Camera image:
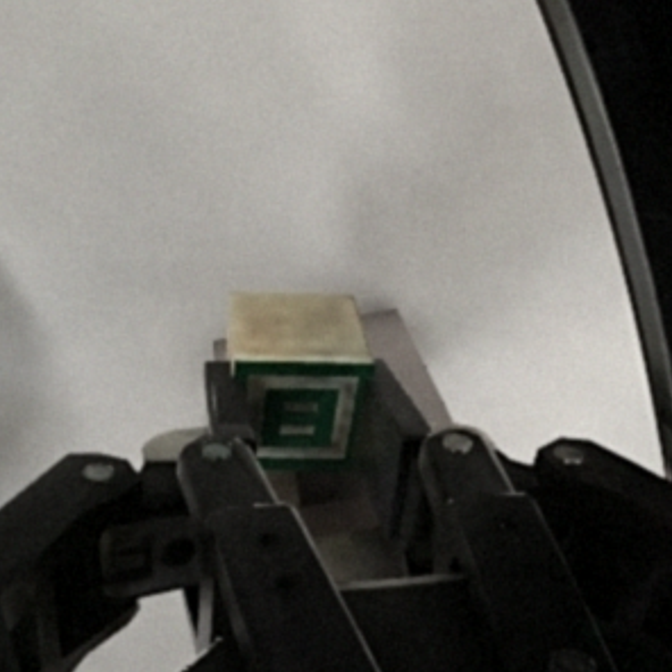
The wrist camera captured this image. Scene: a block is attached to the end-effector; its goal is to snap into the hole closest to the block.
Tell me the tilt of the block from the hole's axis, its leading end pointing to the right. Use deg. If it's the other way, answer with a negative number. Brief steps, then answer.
Leading end at (286, 429)
20 mm back along its center line: (295, 357)
If it were straight, that would be at (275, 354)
The difference has a component of 20.2 px to the right
At about 4.66 px/mm, that's 20.2 / 4.66 = 4.3 mm
Its rear end leans asin(4.3 / 20) = 12° that way, so its leading end points to the left
So: -12
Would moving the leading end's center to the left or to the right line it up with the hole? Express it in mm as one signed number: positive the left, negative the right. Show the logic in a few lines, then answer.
Leading end at (286, 429), hole at (365, 482)
Gap along the axis ≈ 6.2 mm
Pushed straight in, it lands at (290, 450)
Its miss has a component of 70.9 px to the left
Scale that way ≈ 4.47 px/mm
Offset = 70.9 / 4.47 = 15.9 mm
So: -15.9
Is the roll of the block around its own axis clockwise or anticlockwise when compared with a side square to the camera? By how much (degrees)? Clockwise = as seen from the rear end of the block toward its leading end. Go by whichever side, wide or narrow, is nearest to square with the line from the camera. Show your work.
Across its leading end, its midline runs from (225, 428) to (347, 429)
Square to the camera, that would run from (226, 421) to (347, 436)
So it's rolled about 9° anticlockwise
So: Anticlockwise, 9 deg
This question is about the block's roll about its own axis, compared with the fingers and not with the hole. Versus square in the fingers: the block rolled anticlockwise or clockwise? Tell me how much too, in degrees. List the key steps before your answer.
Across its leading end, its midline runs from (225, 428) to (347, 429)
Square in the fingers, that would run from (225, 430) to (346, 428)
So it's rolled about 3° clockwise
So: Clockwise, 3 deg
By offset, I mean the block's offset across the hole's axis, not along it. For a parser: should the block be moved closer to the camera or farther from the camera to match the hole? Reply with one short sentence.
It should be moved closer to the camera.
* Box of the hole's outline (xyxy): [290, 430, 448, 539]
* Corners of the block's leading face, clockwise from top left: (224, 390), (339, 393), (356, 471), (226, 469)
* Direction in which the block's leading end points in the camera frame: [-0.02, 0.87, 0.50]
